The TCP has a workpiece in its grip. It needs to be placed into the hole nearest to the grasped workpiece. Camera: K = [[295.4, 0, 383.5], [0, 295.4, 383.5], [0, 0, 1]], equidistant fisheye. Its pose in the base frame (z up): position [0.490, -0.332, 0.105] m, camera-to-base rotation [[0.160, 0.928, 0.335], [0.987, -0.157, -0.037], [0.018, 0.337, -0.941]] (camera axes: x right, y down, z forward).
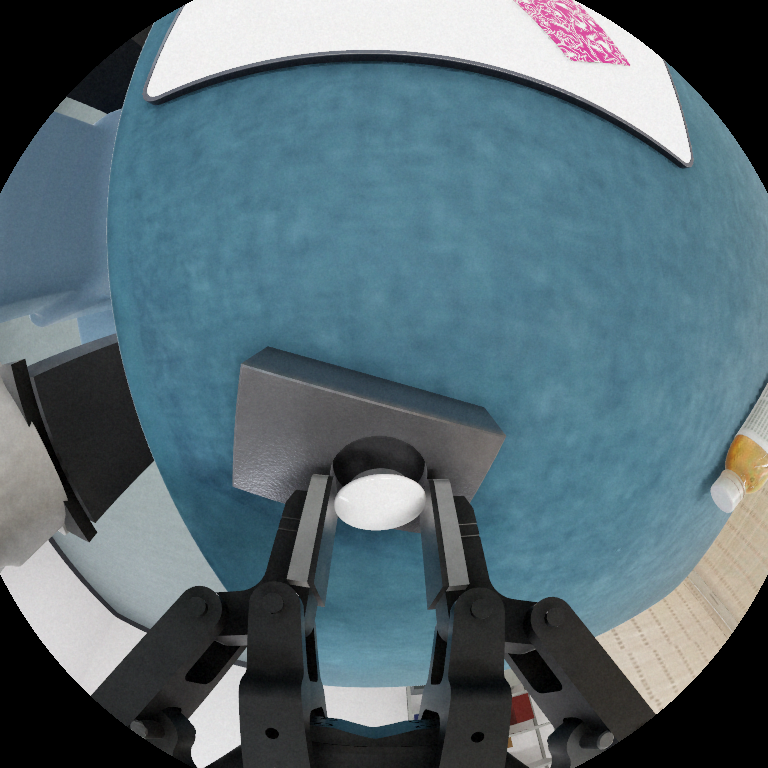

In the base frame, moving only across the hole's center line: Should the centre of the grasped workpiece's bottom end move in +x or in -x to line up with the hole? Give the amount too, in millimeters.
-x, 0.6 mm
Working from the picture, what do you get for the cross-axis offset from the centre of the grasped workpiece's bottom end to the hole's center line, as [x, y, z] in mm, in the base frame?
[-0.6, 0.2, 0.0]
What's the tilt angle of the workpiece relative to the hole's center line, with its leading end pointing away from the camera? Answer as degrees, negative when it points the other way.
-11
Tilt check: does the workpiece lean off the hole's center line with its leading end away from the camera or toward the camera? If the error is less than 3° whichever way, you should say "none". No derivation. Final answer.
toward
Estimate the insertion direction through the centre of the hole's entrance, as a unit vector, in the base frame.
[0.00, 0.00, -1.00]
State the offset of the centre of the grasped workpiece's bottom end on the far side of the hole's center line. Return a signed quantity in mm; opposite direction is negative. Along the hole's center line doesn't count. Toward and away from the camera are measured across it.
0.6
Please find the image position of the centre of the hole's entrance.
(378, 477)
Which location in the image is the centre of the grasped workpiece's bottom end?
(378, 488)
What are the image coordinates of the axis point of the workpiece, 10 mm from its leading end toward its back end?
(381, 512)
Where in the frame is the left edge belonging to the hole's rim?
(330, 477)
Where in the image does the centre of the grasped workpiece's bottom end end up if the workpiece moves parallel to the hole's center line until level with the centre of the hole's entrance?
(378, 479)
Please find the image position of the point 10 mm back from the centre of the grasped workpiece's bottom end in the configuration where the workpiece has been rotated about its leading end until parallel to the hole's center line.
(378, 508)
